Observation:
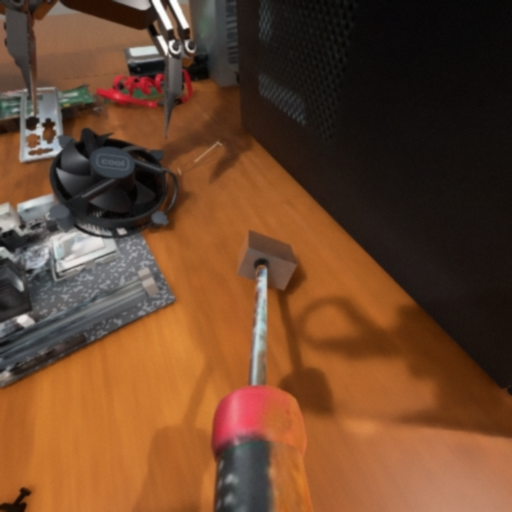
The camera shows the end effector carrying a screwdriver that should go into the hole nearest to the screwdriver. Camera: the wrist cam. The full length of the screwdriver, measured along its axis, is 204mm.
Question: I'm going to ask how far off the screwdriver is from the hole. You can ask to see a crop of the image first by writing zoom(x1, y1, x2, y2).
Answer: zoom(220, 230, 320, 330)
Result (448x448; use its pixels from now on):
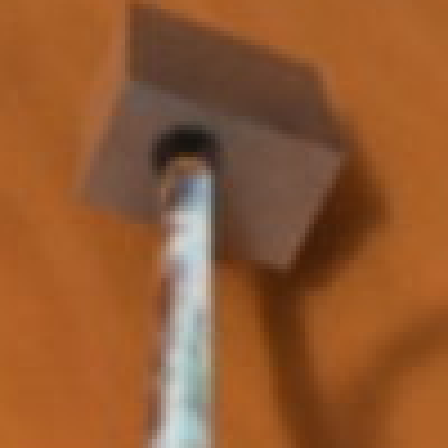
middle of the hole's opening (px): (187, 157)

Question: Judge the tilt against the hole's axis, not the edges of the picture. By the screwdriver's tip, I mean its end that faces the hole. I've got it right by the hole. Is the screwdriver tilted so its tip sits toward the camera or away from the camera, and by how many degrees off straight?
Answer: Tip toward the camera, 5°

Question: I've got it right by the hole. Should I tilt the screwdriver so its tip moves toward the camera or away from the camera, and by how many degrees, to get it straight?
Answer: Tip away from the camera, 5°
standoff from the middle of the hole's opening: 4 mm
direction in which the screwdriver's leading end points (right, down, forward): [-0.01, -0.49, 0.87]
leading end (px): (186, 170)

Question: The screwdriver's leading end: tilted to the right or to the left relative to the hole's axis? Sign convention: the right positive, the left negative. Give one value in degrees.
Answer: 1
